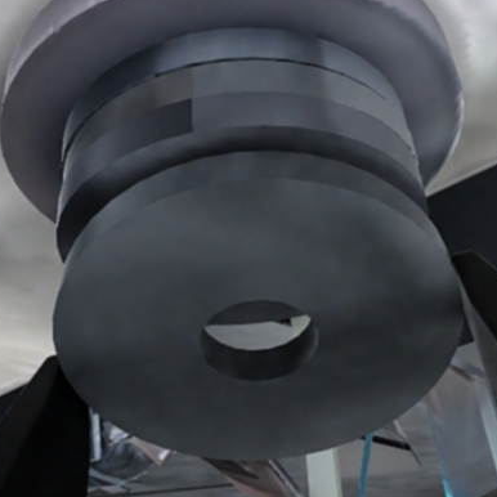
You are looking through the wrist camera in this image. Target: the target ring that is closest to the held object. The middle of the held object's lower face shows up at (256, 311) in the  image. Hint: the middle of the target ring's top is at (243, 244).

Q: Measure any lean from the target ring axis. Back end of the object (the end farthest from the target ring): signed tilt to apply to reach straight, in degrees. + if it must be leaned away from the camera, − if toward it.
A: 17°
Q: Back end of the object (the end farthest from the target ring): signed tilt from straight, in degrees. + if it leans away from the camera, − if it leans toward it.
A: -17°
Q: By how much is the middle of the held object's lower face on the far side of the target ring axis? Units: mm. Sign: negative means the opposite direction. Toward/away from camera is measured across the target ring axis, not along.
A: 0
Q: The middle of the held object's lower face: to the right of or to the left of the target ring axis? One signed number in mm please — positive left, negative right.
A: -1
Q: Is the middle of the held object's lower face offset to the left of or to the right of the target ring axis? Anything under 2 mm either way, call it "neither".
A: neither
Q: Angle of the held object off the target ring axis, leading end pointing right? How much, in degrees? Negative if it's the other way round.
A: 1
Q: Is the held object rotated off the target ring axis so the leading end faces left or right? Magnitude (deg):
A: 1° right
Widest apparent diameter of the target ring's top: 373 px
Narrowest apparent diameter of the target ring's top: 198 px
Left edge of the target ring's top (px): (60, 260)
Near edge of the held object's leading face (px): (243, 151)
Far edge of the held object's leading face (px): (265, 429)
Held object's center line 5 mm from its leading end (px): (257, 331)
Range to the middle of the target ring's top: 15.3 cm
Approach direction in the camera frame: [-0.06, -0.80, 0.59]
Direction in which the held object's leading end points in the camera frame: [-0.03, -0.60, 0.80]
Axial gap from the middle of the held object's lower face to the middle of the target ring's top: 15 mm
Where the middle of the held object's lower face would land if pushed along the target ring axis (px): (250, 243)
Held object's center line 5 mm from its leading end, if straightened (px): (258, 336)
